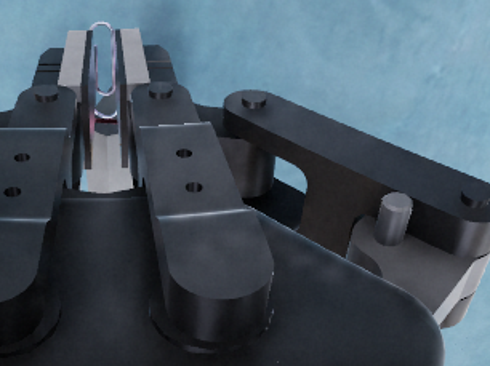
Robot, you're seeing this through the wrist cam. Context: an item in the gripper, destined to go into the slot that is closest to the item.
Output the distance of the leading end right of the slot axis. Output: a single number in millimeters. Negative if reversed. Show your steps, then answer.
Leading end at (106, 118), slot at (112, 121)
Gap along the axis ≈ 1.2 mm
Pushed straight in, it lands at (106, 122)
Its miss has a component of 5.8 px left
Scale that way ≈ 3.47 px/mm
Offset = 5.8 / 3.47 = 1.7 mm
So: -1.7
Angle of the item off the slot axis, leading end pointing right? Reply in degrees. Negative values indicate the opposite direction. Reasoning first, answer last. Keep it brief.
Leading end at (106, 118)
20 mm back along its center line: (103, 51)
If it were straight, that would be at (103, 55)
The difference has a component of 0.6 px right
At about 3.62 px/mm, that's 0.6 / 3.62 = 0.2 mm
Its rear end leans asin(0.2 / 20) = 1° that way, so its leading end points left
So: -1
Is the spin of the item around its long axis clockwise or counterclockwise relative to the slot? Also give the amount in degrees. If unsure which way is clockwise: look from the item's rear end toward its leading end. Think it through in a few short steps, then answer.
Across its leading end, its midline runs from (95, 117) to (117, 119)
Matched to the slot, that would run from (95, 118) to (117, 118)
So it's rolled about 2° clockwise
So: 2° clockwise
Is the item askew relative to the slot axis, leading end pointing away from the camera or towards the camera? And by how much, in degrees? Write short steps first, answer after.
Leading end at (106, 118)
20 mm back along its center line: (103, 51)
If it were straight, that would be at (103, 55)
The difference has a component of 3.9 px away from the camera
At about 1.39 px/mm, that's 3.9 / 1.39 = 2.8 mm
Its rear end leans asin(2.8 / 20) = 8° that way, so its leading end points towards the camera
So: 8° towards
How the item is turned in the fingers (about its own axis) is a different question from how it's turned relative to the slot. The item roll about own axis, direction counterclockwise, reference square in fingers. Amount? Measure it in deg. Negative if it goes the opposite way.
-13
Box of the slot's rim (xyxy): [94, 118, 129, 124]
